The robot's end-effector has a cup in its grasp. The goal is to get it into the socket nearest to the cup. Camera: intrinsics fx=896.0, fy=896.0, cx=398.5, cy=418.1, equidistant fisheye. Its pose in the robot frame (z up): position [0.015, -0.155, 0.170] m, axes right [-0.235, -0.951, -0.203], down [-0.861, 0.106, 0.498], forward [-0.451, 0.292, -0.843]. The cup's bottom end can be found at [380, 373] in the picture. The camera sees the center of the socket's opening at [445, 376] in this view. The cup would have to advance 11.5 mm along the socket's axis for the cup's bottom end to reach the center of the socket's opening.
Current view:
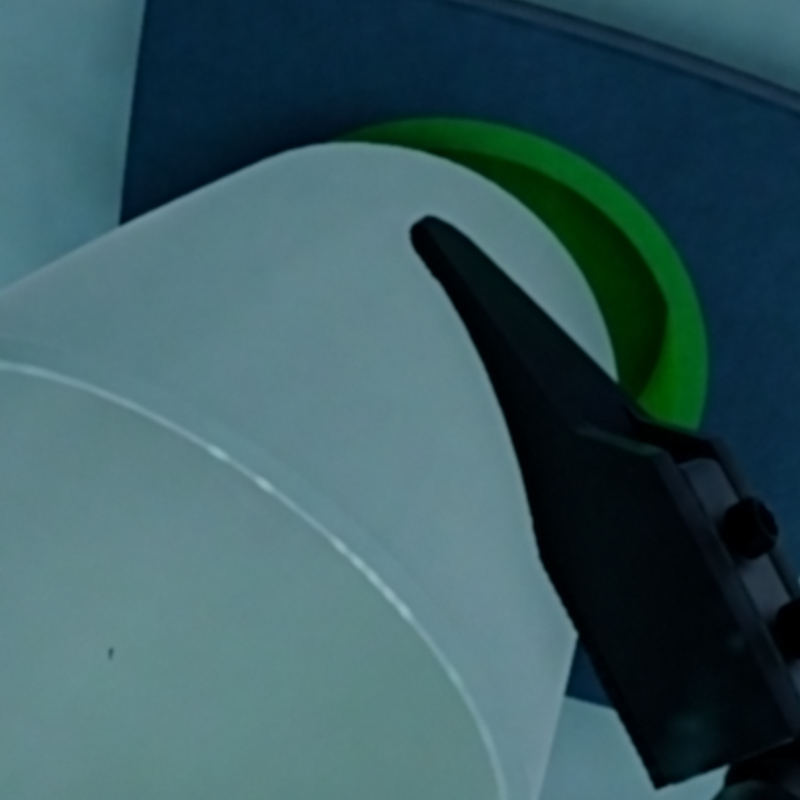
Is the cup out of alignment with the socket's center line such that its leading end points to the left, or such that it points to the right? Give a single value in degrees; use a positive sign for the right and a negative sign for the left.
+7

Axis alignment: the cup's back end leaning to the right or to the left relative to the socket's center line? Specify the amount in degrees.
left, 7 degrees

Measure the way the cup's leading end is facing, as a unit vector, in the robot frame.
[-0.03, -0.12, -0.99]

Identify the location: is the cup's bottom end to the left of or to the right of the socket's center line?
left

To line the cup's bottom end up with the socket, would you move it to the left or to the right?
right

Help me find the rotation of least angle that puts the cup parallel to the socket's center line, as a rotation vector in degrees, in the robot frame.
[7, -2, 0]

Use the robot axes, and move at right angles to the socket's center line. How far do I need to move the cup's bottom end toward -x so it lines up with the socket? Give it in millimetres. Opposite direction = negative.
+7.5

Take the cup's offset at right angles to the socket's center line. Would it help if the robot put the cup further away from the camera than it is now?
Yes

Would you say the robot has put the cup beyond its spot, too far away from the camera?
No

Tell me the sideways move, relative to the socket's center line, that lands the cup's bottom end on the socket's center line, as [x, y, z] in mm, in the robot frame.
[-7.5, -7.2, 0.0]

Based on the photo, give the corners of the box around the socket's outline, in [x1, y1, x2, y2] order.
[229, 149, 677, 557]

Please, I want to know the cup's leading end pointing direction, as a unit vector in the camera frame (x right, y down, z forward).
[0.32, -0.48, 0.82]

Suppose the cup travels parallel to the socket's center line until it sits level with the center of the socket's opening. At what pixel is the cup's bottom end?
[395, 342]
